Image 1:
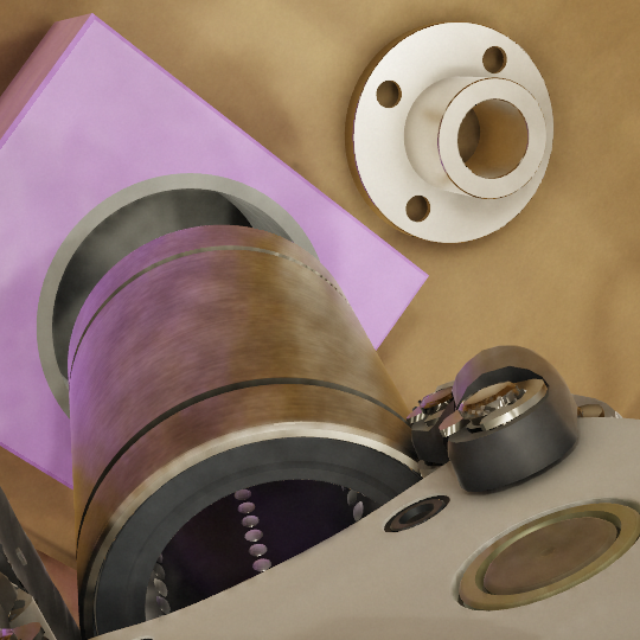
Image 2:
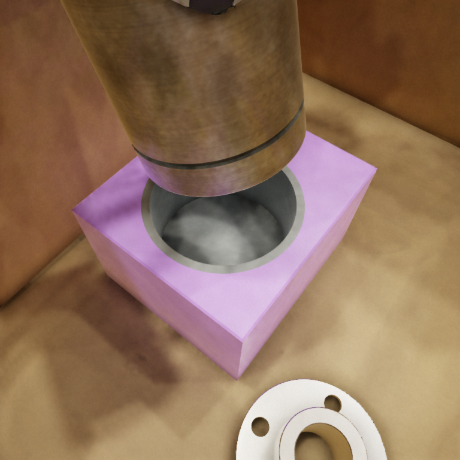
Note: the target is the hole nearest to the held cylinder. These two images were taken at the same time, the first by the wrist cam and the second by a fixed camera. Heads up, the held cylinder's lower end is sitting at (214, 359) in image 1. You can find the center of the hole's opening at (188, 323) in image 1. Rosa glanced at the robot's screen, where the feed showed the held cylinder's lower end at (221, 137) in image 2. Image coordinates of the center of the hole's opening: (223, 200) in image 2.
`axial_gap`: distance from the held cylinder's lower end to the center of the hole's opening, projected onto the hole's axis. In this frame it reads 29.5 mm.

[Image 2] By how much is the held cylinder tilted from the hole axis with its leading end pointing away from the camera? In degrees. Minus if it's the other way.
-7

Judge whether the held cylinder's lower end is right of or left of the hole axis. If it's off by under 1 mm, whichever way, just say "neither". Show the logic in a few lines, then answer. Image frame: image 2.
Leading end at (221, 137), hole at (223, 200)
Gap along the axis ≈ 29.5 mm
Pushed straight in, it lands at (221, 195)
Its miss has a component of 1.5 px left
Scale that way ≈ 2.72 px/mm
Offset = 1.5 / 2.72 = 0.6 mm
So: neither

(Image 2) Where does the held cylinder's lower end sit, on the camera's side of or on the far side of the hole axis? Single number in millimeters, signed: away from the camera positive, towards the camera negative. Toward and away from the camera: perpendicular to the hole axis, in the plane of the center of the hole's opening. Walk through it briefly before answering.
Image 2: leading end at (221, 137), hole at (223, 200)
Image 1: leading end at (214, 359), hole at (188, 323)
Let g be the gap along the axis, d the offset away from image 2's camera, and s the offset to the right in image 2
s ≈ -0.6 mm
In image 2 it looks 19.3 mm out along the axis: 0.59 g + 0.81 d = 19.3
In image 1 it looks 7.7 mm out along the axis: 0.3 g - 0.69 d - 0.66 s = 7.7
Solving: g = 29.6 mm, d = 2.3 mm
So: +2.3
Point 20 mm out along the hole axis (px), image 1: (213, 344)
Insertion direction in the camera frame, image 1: [-0.31, -0.17, 0.93]
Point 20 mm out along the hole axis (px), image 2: (223, 163)
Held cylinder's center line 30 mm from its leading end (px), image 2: (195, 42)
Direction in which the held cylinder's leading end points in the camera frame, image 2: [0.21, 0.62, 0.76]
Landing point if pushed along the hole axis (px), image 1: (177, 326)
